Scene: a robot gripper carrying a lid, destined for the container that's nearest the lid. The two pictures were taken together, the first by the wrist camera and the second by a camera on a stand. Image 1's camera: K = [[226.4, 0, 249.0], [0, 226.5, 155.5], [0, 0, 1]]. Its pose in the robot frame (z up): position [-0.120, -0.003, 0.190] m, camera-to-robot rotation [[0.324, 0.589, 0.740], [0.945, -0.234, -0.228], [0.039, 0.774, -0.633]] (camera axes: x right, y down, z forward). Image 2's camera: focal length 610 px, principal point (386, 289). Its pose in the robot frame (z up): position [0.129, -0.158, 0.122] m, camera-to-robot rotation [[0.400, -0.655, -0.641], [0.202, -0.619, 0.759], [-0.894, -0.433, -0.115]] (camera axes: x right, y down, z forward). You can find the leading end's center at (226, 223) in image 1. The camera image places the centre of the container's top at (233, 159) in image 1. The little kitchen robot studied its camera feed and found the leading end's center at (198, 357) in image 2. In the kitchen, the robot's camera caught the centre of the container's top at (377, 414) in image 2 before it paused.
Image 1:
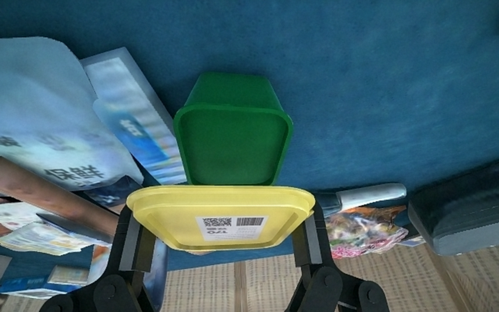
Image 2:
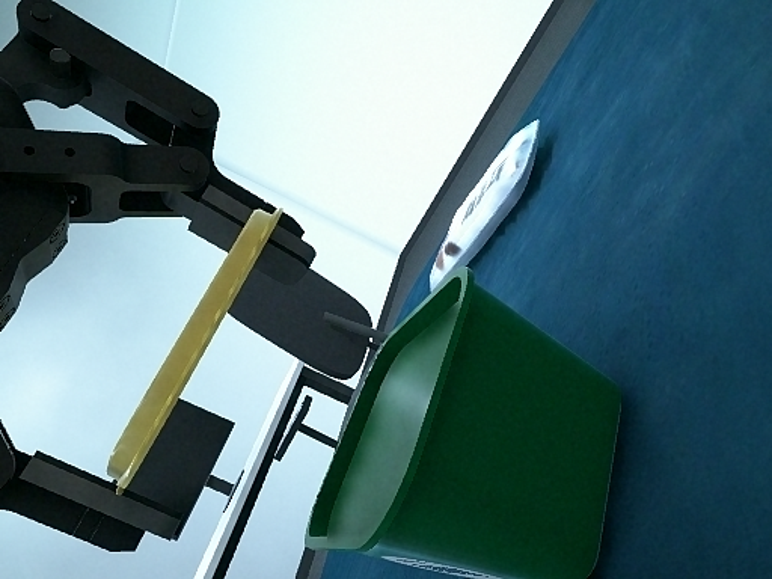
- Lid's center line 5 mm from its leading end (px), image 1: (226, 232)
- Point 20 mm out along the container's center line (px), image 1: (233, 182)
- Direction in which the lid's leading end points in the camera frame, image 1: [-0.04, -0.85, 0.52]
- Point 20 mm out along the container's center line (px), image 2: (312, 384)
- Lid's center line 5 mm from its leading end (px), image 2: (181, 348)
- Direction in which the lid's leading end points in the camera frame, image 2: [0.84, 0.49, 0.23]
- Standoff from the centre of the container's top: 5.16 cm
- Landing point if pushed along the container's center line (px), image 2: (363, 431)
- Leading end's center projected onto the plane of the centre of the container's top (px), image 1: (228, 149)
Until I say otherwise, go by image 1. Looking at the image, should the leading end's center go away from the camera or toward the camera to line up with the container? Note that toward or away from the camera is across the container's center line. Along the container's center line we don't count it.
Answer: Away
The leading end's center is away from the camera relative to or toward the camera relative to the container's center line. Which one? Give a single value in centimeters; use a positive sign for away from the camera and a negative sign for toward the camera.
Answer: -0.97
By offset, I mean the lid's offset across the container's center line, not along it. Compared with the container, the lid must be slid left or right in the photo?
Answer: Right
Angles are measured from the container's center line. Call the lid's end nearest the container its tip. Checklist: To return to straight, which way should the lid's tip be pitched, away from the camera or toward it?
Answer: The tip should be pitched 8° away from the camera.
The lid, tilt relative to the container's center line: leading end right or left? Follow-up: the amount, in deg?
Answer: 1 deg left
